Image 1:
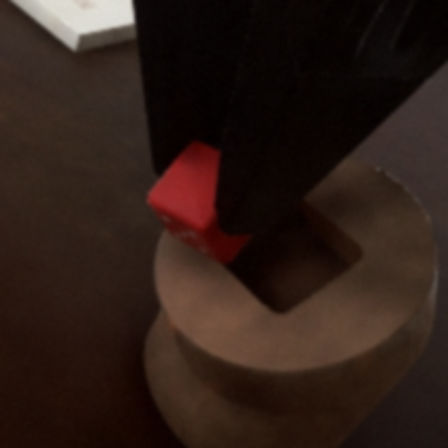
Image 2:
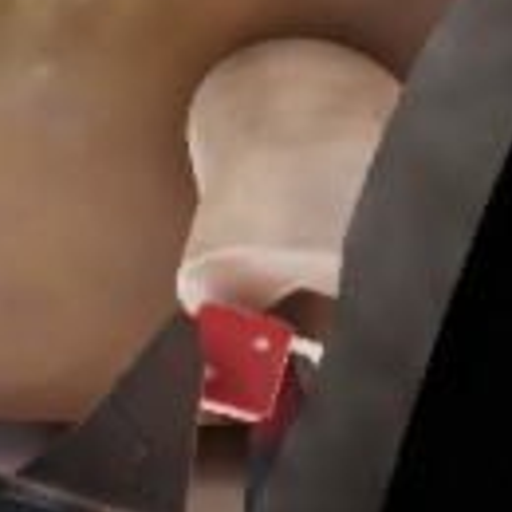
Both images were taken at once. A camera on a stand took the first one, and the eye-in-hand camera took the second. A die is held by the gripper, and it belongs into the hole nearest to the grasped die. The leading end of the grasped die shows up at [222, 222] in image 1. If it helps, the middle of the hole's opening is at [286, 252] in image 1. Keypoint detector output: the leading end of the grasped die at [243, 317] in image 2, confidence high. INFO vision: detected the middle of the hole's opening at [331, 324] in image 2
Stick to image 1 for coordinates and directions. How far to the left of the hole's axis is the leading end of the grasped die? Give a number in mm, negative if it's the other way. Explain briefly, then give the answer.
Leading end at [222, 222], hole at [286, 252]
Gap along the axis ≈ 1.7 mm
Pushed straight in, it lands at [223, 228]
Its miss has a component of 56.4 px to the left
Scale that way ≈ 5.82 px/mm
Offset = 56.4 / 5.82 = 9.7 mm
Final answer: +9.7
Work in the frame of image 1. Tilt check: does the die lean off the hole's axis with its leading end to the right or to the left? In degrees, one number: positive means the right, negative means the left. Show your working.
Leading end at [222, 222]
10 mm back along its center line: [204, 194]
If it were straight, that would be at [212, 186]
The difference has a component of 9.4 px to the left
At about 5.97 px/mm, that's 9.4 / 5.97 = 1.6 mm
Its back end leans asin(1.6 / 10) = 9° that way, so its leading end points to the right
Final answer: +9
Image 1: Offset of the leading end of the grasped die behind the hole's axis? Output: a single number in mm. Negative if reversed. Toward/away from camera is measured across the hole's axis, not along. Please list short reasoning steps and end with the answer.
Image 1: leading end at [222, 222], hole at [286, 252]
Image 2: leading end at [243, 317], hole at [331, 324]
Let g be the gap along the axis, d the offset away from image 1's camera, and s the offset to the right in image 1
s ≈ -9.7 mm
In image 1 it looks 7.3 mm out along the axis: 0.6 g + 0.8 d + 0.04 s = 7.3
In image 2 it looks 1.5 mm out along the axis: 0.93 g - 0.28 d - 0.23 s = 1.5
Solving: g = 1.7 mm, d = 8.3 mm
Final answer: +8.3
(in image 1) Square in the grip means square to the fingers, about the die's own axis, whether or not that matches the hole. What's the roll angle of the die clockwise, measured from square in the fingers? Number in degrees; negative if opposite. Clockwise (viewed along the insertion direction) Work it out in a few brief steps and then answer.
Across its leading end, its midline runs from [198, 253] to [245, 192]
Square in the fingers, that would run from [192, 249] to [251, 195]
So it's rolled about 11° anticlockwise
Final answer: -11
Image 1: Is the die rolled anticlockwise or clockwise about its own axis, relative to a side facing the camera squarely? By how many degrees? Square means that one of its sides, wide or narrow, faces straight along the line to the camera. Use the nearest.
Anticlockwise, 25 degrees
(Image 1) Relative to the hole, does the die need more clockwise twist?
Yes.
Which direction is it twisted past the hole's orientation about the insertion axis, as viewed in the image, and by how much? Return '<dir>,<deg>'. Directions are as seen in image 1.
counterclockwise,12
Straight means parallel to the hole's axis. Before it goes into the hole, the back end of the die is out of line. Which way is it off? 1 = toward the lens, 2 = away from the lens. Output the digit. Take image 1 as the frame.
1
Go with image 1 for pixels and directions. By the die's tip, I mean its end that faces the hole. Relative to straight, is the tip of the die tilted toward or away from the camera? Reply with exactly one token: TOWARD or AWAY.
AWAY
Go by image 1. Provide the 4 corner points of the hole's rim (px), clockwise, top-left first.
[209, 252], [294, 192], [370, 253], [278, 318]
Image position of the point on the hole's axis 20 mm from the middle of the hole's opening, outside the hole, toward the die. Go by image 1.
[273, 176]
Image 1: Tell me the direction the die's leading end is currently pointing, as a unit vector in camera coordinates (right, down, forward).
[0.47, 0.44, 0.77]
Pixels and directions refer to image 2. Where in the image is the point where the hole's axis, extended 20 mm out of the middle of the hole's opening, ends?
[304, 454]
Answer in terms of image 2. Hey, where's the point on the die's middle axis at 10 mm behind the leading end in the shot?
[224, 382]
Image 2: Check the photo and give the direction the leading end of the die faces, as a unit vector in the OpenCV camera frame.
[0.27, -0.88, 0.40]
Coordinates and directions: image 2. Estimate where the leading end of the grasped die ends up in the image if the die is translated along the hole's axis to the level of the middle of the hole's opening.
[246, 306]
